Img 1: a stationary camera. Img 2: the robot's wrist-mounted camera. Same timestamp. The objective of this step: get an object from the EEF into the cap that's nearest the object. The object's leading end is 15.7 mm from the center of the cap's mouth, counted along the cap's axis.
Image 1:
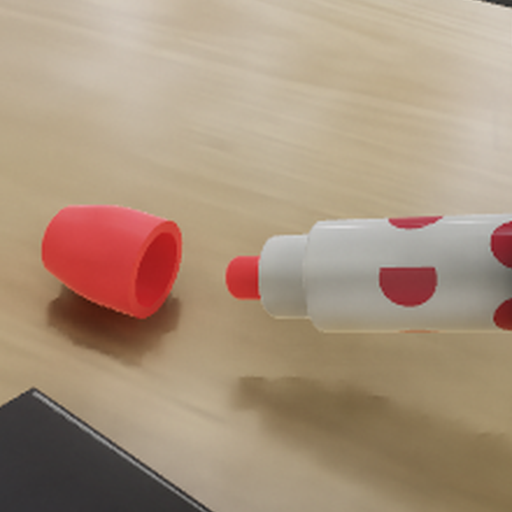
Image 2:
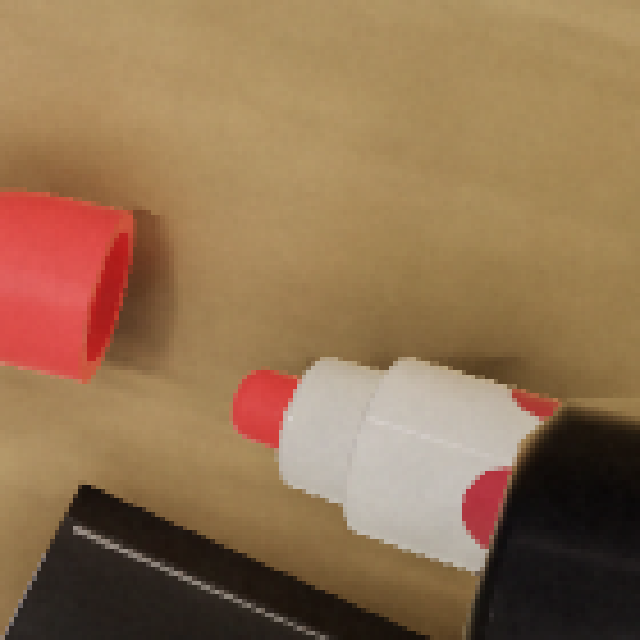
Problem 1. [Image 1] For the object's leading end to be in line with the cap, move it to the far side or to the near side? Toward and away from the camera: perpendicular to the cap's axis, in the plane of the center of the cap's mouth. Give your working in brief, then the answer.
Image 1: leading end at x=230, y=278, cap at x=156, y=269
Image 2: leading end at x=241, y=398, cap at x=107, y=296
Let g be the gap along the axis, d the offset away from image 1's camera, and s the offset downward in image 1
s ≈ -2.4 mm
In image 1 it looks 11.2 mm out along the axis: 0.9 g + 0.43 d = 11.2
In image 2 it looks 6.7 mm across the axis (down is positive): -0.99 d + 0.11 s = 6.7
Solving: g = 15.8 mm, d = -7.0 mm
So: far side
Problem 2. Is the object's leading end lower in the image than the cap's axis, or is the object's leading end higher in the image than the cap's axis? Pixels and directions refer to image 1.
higher
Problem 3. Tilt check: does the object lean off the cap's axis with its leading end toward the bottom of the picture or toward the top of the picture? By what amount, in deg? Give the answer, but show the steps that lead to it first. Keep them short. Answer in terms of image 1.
Leading end at x=230, y=278
30 mm back along its center line: x=417, y=274
If it were straight, that would be at x=410, y=335
The difference has a component of 59.4 px toward the top of the picture
At about 6.72 px/mm, that's 59.4 / 6.72 = 8.8 mm
Its back end leans asin(8.8 / 30) = 17° that way, so its leading end points toward the bottom of the picture
So: 17° down
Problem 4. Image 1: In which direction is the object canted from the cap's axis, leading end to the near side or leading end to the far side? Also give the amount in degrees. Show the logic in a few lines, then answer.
If it were straight, the object would be seen about 70° from end-on
It's seen about 65° from end-on
Its back end leans 70 - 65 = 5° to the near side, so its leading end points to the far side
So: 5° to the far side
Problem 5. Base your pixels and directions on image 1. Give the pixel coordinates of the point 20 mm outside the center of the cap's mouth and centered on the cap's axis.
x=263, y=304
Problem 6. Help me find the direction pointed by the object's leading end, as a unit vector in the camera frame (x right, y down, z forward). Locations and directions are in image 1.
[-0.96, 0.03, 0.28]
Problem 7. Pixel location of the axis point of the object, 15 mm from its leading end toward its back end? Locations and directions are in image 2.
x=381, y=443
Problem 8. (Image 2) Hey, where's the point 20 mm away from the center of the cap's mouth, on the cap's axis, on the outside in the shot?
x=303, y=340
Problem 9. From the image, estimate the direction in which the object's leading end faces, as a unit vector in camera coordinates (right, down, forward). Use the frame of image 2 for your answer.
[-0.92, -0.22, 0.31]
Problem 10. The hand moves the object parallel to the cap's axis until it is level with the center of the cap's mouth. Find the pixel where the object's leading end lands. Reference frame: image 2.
x=84, y=363
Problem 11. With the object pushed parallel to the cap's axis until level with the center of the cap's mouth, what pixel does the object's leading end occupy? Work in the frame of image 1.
x=143, y=250
